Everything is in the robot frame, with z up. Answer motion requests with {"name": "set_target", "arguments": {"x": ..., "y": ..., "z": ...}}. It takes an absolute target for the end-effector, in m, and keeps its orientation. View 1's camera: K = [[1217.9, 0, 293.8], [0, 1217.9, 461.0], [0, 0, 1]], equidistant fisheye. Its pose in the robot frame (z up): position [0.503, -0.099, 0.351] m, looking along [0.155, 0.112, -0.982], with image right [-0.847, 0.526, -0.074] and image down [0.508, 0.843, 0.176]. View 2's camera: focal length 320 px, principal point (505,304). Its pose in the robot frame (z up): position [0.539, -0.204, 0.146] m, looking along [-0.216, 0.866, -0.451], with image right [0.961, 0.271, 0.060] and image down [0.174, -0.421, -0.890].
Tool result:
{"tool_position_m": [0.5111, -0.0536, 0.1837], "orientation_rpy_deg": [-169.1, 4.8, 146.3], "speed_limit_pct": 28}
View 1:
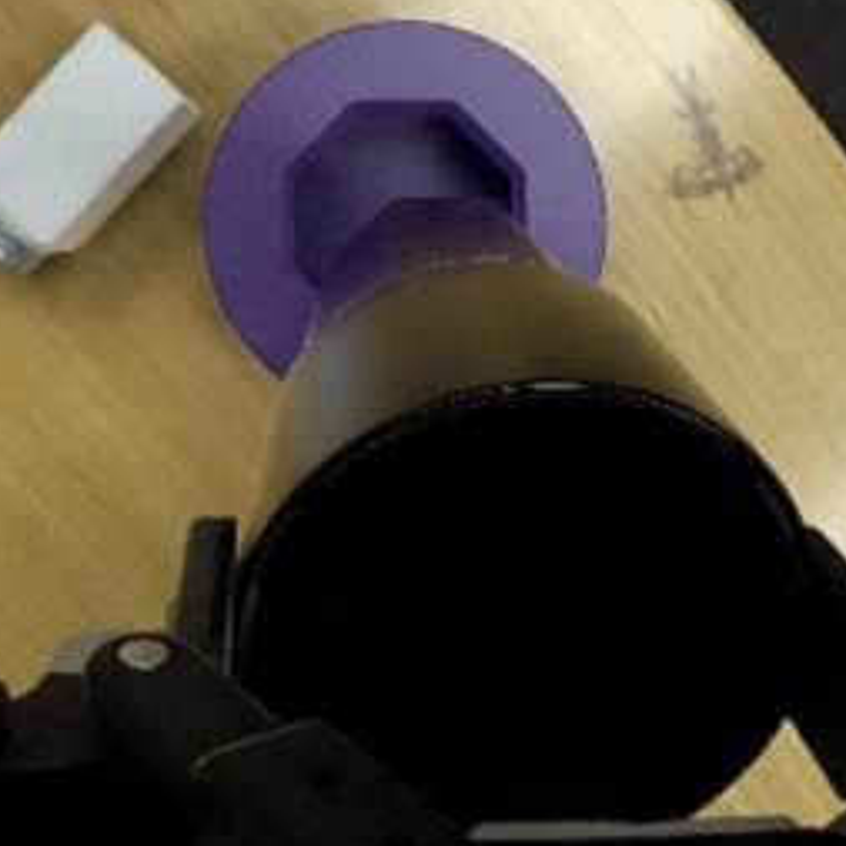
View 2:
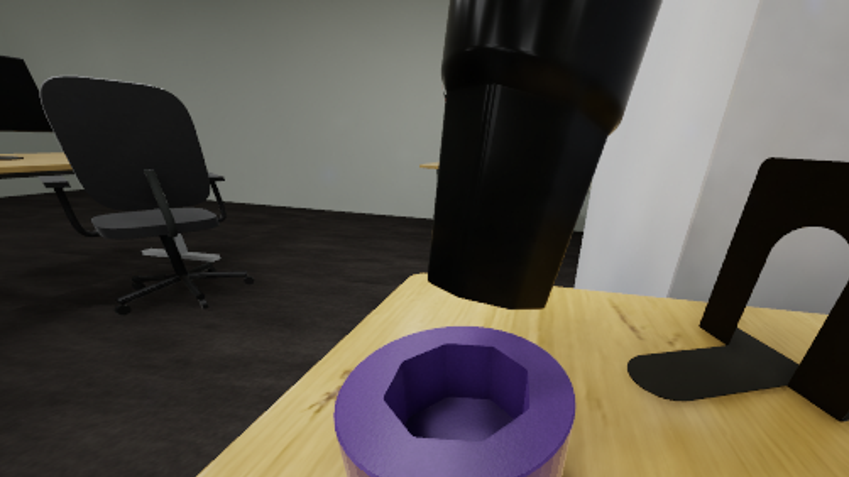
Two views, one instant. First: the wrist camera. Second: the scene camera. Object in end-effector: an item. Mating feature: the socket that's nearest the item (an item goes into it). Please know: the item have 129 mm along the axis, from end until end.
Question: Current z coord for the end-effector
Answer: 0.1837 m
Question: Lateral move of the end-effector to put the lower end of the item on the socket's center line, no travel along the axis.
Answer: {"name": "set_target", "arguments": {"x": 0.5069, "y": -0.0741, "z": 0.1837}}
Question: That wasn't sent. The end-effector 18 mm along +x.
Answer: {"name": "set_target", "arguments": {"x": 0.5291, "y": -0.0536, "z": 0.1837}}
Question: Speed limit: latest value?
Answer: 28%
